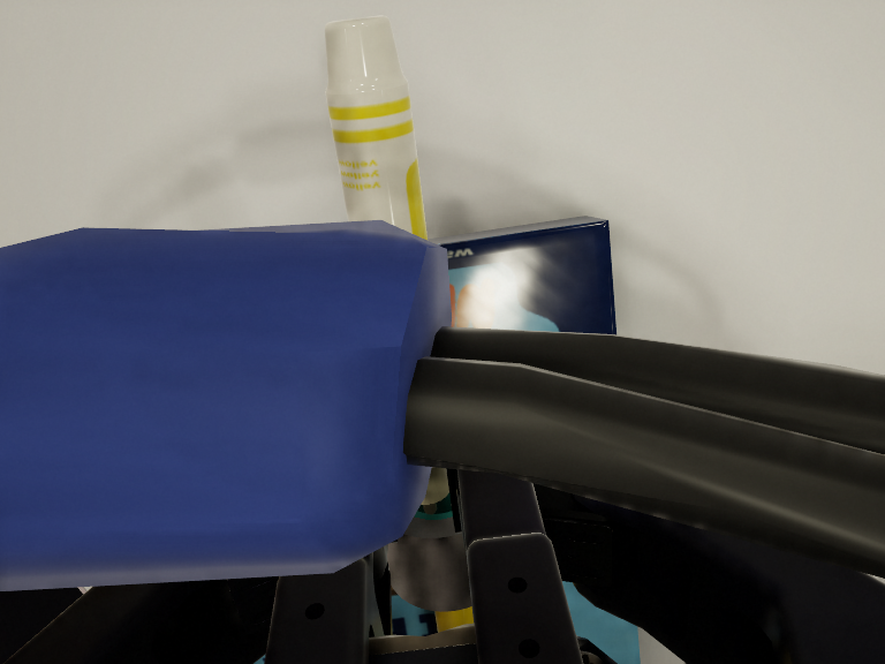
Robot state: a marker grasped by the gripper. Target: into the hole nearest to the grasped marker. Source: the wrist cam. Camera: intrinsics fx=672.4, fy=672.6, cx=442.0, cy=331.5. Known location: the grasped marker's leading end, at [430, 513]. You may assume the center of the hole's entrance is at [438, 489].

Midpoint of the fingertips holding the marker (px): [413, 390]
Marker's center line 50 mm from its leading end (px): [404, 335]
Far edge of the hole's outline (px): [434, 467]
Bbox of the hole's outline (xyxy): [404, 466, 472, 514]
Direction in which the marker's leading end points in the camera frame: [0.11, 0.88, 0.45]
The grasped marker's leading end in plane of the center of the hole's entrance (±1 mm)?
Yes
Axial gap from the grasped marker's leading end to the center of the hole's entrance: 0.1 mm
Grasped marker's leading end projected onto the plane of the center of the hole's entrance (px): [430, 513]
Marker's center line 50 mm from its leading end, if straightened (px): [402, 337]
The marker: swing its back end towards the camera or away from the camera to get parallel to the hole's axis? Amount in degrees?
Towards, 1°
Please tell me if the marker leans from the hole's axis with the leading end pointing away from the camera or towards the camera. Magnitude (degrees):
Towards, 1°
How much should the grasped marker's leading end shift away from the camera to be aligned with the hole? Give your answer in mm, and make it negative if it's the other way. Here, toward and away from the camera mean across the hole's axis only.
+8.3
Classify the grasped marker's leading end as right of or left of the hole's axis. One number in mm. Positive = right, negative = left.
-2.8
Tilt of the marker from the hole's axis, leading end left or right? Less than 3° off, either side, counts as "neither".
neither
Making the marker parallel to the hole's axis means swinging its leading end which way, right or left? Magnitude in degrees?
0°
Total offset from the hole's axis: 8.8 mm
